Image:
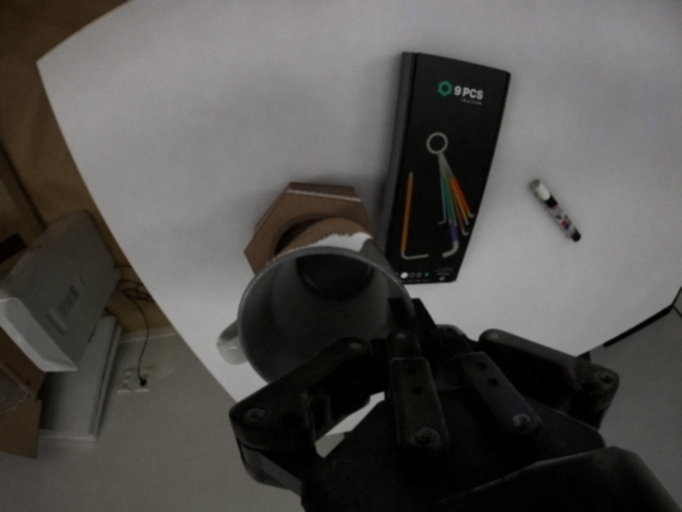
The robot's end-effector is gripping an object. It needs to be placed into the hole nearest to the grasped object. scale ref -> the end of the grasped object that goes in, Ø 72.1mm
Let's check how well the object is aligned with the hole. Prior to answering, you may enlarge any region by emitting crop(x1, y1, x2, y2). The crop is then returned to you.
crop(250, 190, 470, 410)
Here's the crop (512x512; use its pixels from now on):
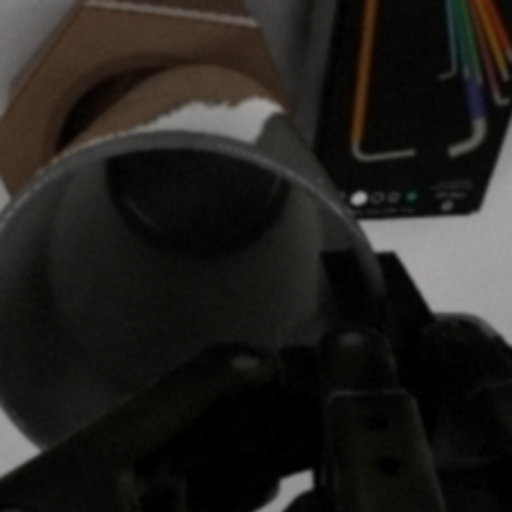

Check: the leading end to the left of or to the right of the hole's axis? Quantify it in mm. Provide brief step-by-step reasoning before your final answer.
Leading end at (199, 163), hole at (152, 164)
Gap along the axis ≈ 14.5 mm
Pushed straight in, it lands at (198, 152)
Its miss has a component of 46.3 px right
Scale that way ≈ 2.71 px/mm
Offset = 46.3 / 2.71 = 17.1 mm
Final answer: 17.1 mm right

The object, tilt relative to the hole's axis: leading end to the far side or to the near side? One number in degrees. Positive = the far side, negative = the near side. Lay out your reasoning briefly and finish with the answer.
If it were straight, the object would be seen about 16° from end-on
It's seen about 16° from end-on
Its tail end leans 16 - 16 = 0°
Final answer: 0

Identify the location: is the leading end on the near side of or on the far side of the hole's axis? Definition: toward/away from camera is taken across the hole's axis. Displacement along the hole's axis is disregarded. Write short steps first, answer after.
Leading end at (199, 163), hole at (152, 164)
Gap along the axis ≈ 14.5 mm
Pushed straight in, it lands at (198, 152)
Its miss has a component of 13.3 px to the near side
Scale that way ≈ 2.61 px/mm
Offset = 13.3 / 2.61 = 5.1 mm
Final answer: near side

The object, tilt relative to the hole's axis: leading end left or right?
right

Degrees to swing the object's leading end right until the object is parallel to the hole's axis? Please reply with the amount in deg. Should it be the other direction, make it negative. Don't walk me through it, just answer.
-4
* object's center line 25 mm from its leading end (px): (196, 184)
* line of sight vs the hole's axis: 16°
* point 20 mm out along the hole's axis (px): (150, 180)
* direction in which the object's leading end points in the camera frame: [0.02, -0.26, 0.96]
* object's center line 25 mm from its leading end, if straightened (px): (201, 184)
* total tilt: 4°
